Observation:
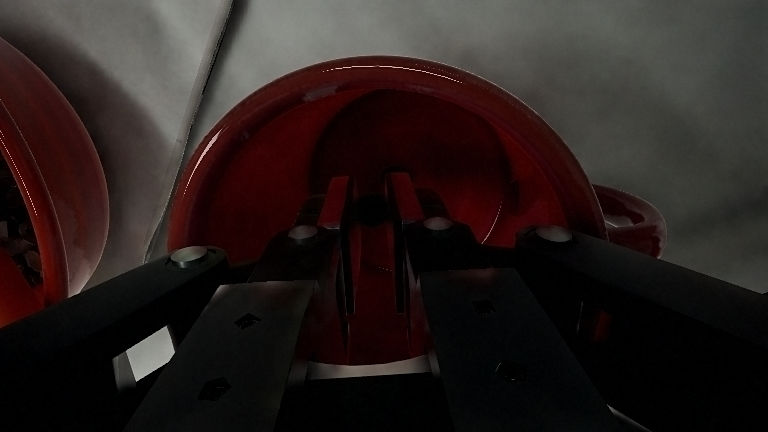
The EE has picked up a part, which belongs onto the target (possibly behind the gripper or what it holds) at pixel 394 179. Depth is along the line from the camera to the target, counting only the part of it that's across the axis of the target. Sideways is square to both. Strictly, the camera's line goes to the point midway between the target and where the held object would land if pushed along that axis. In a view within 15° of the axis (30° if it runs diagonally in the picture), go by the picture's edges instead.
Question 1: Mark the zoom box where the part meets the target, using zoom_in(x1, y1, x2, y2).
zoom_in(330, 140, 430, 240)
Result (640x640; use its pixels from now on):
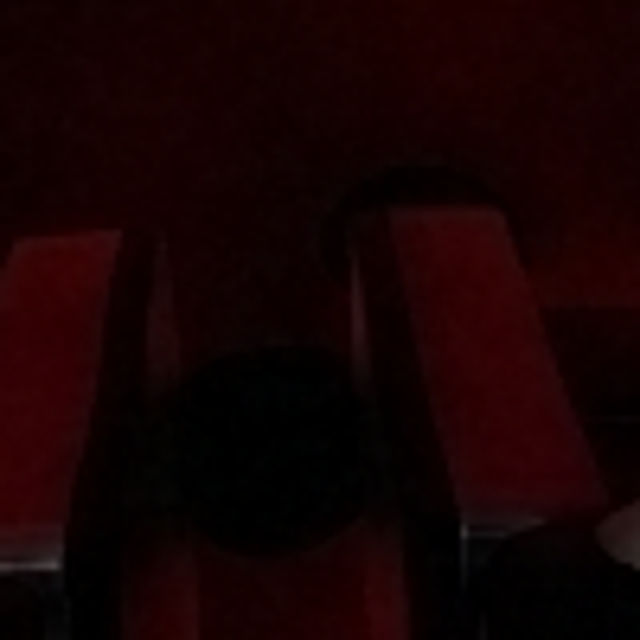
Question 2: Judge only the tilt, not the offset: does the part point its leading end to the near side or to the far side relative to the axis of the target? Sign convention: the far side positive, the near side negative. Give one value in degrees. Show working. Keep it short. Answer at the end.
Leading end at x=278, y=437
10 mm back along its center line: x=261, y=476
If it were straight, that would be at x=240, y=515
The difference has a component of 42.4 px to the near side
At about 22.19 px/mm, that's 42.4 / 22.19 = 1.9 mm
Its back end leans asin(1.9 / 10) = 11° that way, so its leading end points to the far side
Answer: 11
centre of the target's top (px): x=413, y=254
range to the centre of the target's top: 15.1 cm
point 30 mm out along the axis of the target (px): x=341, y=421
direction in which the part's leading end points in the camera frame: [0.05, -0.18, 0.98]
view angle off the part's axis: 10°
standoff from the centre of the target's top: 34.4 mm
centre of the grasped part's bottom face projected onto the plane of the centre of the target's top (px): x=375, y=241
